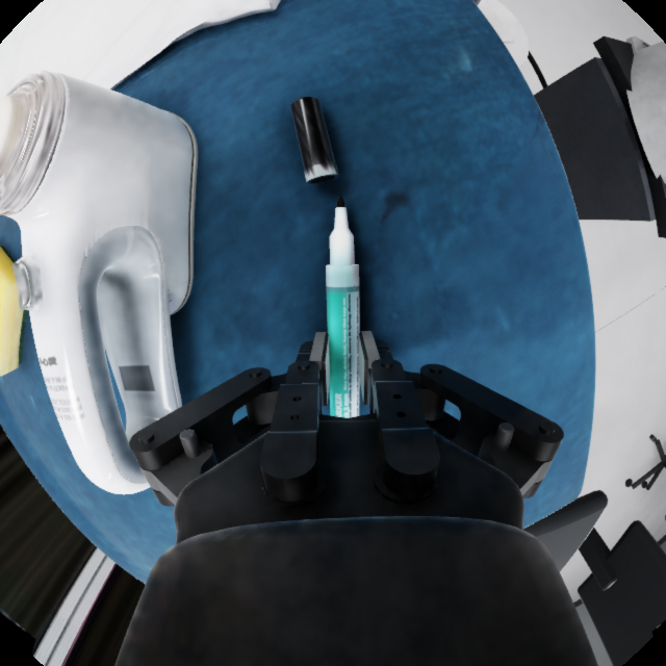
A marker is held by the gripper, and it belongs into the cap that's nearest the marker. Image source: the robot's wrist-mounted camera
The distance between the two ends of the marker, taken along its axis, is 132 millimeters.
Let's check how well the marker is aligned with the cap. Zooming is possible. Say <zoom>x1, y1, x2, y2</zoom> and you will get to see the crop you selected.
<zoom>280, 150, 390, 260</zoom>
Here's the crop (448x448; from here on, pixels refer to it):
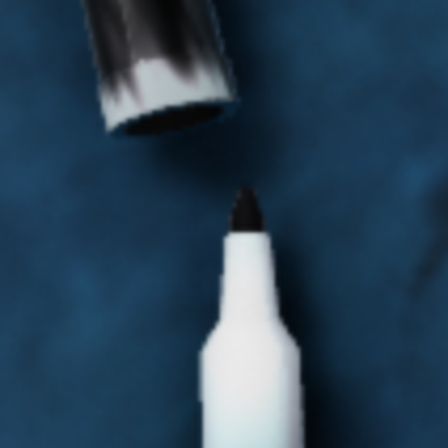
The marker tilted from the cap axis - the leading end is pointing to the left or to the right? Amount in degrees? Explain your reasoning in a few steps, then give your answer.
Leading end at [246, 187]
20 mm back along its center line: [250, 350]
If it were straight, that would be at [281, 347]
The difference has a component of 31.2 px to the left
At about 8.39 px/mm, that's 31.2 / 8.39 = 3.7 mm
Its back end leans asin(3.7 / 20) = 11° that way, so its leading end points to the right
Answer: right, 11°
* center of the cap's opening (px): [174, 120]
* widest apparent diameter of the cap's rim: 104 px
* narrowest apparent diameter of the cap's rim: 21 px
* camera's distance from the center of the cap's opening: 15.3 cm
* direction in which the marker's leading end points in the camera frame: [-0.03, -0.97, -0.25]
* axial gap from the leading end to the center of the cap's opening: 10.1 mm
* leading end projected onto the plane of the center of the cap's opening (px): [228, 109]
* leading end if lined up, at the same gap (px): [192, 199]
